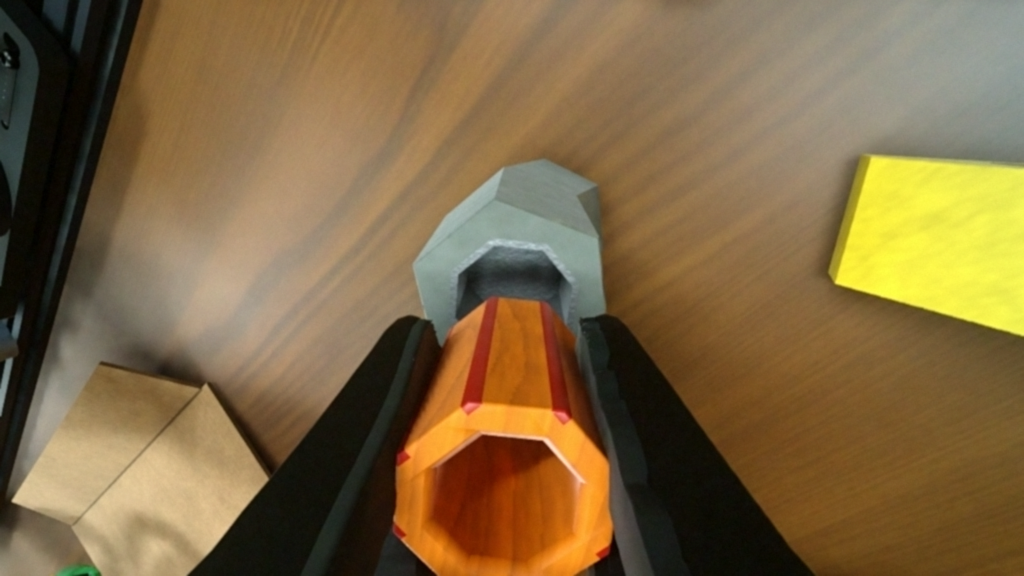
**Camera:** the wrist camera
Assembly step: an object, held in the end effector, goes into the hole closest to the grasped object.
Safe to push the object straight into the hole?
Not yet. Tilt the object's tail end 6.5° away from the camera, pivoting on its leading end. Shift the object 1.9 mm towards the camera. Then guide it straight in.
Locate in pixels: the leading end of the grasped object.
[512, 360]
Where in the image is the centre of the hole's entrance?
[512, 302]
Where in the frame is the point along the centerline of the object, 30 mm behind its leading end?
[506, 479]
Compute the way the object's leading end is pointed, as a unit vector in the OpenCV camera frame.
[0.02, -0.26, 0.97]
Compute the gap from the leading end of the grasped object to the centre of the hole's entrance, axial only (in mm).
19.9 mm
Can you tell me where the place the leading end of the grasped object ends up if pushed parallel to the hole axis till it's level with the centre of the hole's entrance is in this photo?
[514, 310]
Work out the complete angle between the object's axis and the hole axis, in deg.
6.5°
